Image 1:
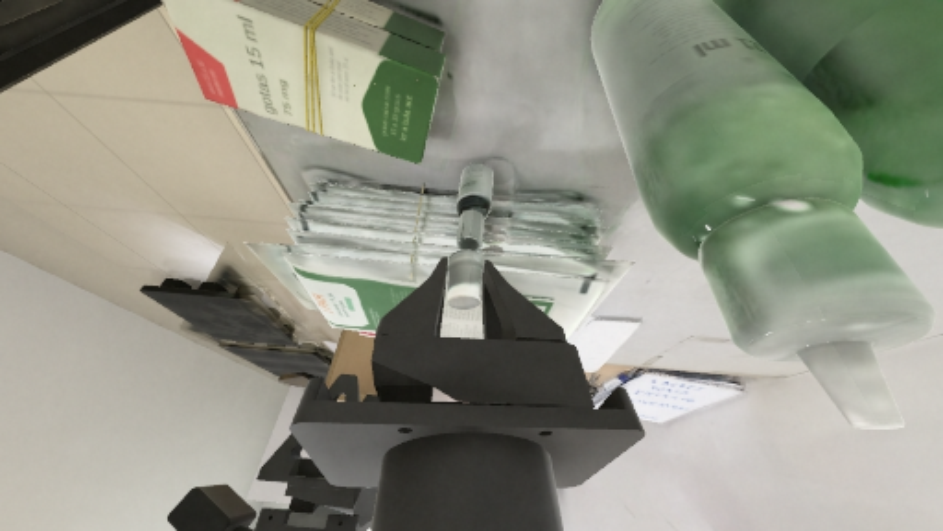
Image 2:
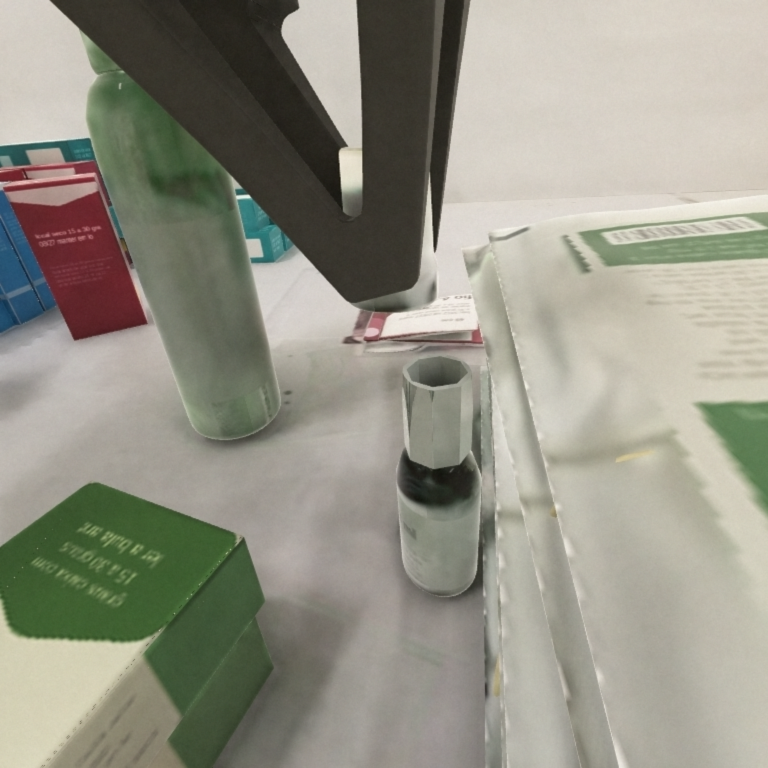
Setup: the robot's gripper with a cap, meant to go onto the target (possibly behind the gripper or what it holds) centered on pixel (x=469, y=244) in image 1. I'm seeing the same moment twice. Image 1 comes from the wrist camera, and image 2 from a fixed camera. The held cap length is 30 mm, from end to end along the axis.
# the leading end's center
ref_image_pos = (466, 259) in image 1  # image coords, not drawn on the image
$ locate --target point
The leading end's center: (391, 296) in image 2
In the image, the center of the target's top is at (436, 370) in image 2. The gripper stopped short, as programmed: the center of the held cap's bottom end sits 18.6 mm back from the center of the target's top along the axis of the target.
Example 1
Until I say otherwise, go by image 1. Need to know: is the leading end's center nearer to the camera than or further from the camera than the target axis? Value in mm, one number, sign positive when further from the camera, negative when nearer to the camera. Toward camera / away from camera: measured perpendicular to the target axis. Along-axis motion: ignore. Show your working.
Image 1: leading end at (466, 259), target at (469, 244)
Image 2: leading end at (391, 296), target at (436, 370)
Let g be the gap along the axis, d the offset away from image 1's camera, and s the offset to the right in image 1
s ≈ -0.5 mm
In image 1 it looks 8.8 mm out along the axis: 0.79 g + 0.61 d = 8.8
In image 2 it looks -9.6 mm across the axis (right is positive): 0.99 d + 0.1 s = -9.6
Solving: g = 18.6 mm, d = -9.6 mm
Final answer: -9.6
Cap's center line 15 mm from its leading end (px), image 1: (465, 280)
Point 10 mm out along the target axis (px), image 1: (467, 256)
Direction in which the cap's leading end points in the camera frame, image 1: [0.04, -0.83, 0.55]
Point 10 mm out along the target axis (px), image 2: (436, 332)
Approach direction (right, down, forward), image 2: [0.07, 0.85, 0.52]
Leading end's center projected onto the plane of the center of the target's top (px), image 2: (396, 370)
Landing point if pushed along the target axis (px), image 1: (469, 235)

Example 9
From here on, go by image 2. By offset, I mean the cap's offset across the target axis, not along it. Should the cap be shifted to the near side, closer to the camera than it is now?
Yes
